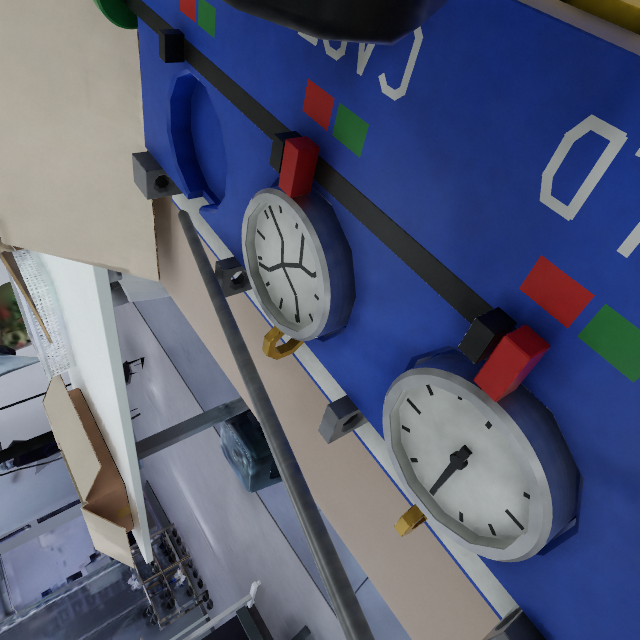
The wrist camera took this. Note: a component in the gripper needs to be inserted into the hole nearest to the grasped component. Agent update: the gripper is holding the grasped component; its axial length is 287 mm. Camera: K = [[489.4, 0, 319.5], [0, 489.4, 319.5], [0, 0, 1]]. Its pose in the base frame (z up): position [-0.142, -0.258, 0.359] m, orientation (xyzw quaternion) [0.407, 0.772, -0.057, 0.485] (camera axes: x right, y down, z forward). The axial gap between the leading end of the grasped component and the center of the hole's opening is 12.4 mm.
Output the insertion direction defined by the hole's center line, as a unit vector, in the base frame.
[0.00, -1.00, 0.00]
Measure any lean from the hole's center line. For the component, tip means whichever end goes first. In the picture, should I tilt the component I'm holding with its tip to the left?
Yes
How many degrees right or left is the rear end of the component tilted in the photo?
7° left.
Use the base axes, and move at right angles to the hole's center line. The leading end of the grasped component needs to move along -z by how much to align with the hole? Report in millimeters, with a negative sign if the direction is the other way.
-3
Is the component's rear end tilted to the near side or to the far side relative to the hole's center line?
Near side
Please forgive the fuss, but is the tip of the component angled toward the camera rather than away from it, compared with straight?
No
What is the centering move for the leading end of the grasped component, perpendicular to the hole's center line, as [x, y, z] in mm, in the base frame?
[-7.7, 0.0, 3.0]
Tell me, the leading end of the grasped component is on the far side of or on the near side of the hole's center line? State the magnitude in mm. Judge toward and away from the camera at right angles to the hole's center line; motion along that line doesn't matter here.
Far side, 8 mm
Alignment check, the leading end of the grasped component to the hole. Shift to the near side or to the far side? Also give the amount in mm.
Near side, 8 mm
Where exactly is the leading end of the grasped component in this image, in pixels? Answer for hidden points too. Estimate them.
[181, 211]
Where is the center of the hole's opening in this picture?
[163, 183]
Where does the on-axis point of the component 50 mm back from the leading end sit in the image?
[204, 266]
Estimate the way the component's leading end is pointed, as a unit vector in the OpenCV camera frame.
[-0.38, -0.59, 0.71]
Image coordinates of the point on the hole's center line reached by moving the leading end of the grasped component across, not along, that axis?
[175, 197]
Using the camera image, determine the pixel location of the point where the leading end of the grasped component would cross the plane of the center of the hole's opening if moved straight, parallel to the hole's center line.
[170, 196]
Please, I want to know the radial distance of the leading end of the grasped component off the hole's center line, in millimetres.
8 mm
